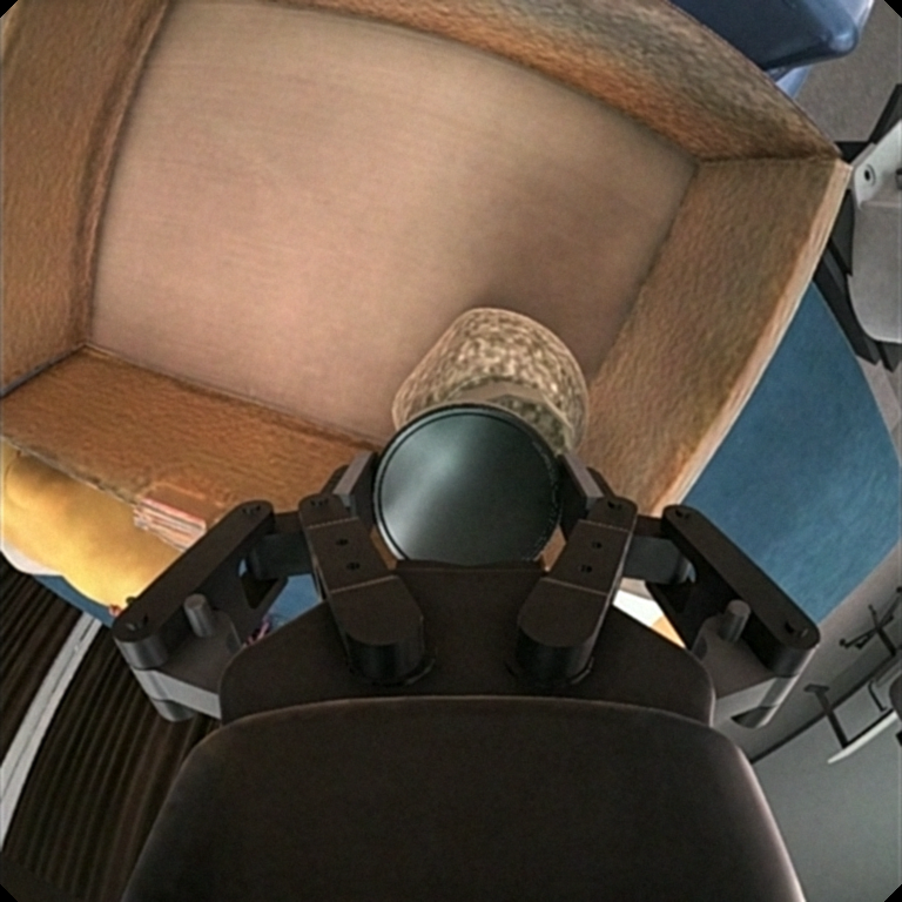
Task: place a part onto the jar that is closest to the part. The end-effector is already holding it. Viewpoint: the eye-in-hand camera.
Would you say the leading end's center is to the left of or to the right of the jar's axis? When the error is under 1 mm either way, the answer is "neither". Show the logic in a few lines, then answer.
Leading end at (466, 488), jar at (504, 463)
Gap along the axis ≈ 13.0 mm
Pushed straight on, it lands at (465, 468)
Its miss has a component of 39.9 px to the left
Scale that way ≈ 2.55 px/mm
Offset = 39.9 / 2.55 = 15.6 mm
Answer: left

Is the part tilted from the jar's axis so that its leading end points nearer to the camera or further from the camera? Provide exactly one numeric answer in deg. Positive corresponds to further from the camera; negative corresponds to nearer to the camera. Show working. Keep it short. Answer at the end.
Leading end at (466, 488)
10 mm back along its center line: (467, 496)
If it were straight, that would be at (468, 504)
The difference has a component of 7.2 px nearer to the camera
At about 2.31 px/mm, that's 7.2 / 2.31 = 3.1 mm
Its back end leans asin(3.1 / 10) = 18° that way, so its leading end points further from the camera
Answer: 18

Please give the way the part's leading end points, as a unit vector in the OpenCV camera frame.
[0.02, -0.21, 0.98]

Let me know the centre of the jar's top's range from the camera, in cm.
17.0 cm

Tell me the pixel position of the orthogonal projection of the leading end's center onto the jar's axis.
(509, 482)
